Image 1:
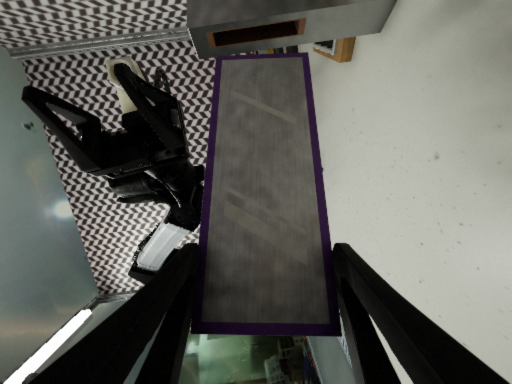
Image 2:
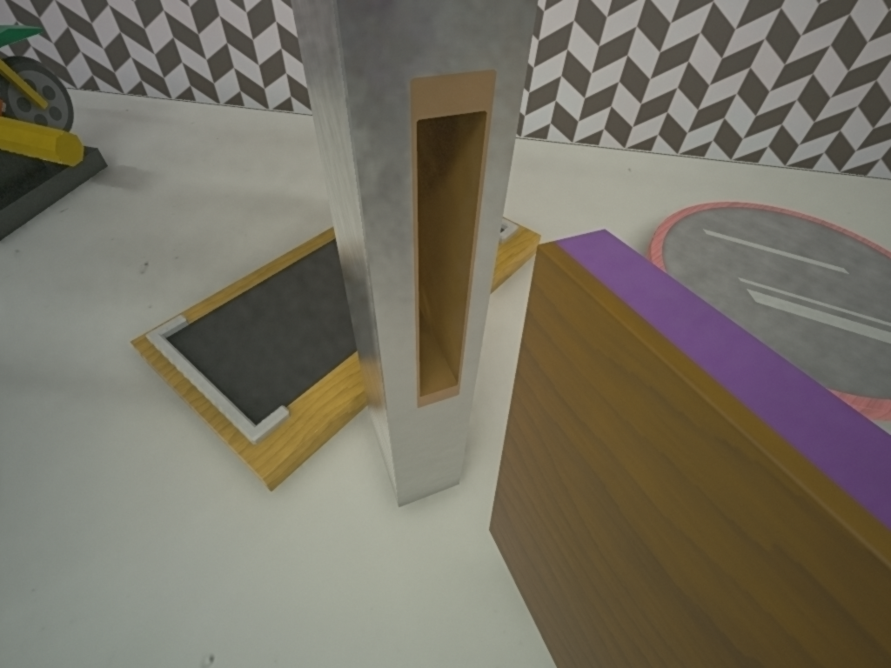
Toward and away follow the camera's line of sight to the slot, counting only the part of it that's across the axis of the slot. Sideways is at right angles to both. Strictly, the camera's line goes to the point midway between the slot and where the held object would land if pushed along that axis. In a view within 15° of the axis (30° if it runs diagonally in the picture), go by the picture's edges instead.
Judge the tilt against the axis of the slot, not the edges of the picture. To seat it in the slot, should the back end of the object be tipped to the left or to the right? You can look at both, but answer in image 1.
right

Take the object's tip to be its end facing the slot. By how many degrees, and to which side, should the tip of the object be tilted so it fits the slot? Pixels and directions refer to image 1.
7° to the left

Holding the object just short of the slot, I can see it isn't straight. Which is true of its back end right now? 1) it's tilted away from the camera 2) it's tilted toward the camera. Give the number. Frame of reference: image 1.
2

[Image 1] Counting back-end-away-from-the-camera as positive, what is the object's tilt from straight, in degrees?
-2 degrees

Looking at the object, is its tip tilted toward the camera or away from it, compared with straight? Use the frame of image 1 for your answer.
away

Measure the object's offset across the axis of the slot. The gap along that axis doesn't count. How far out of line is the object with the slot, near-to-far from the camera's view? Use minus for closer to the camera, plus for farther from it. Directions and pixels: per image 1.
-2 mm
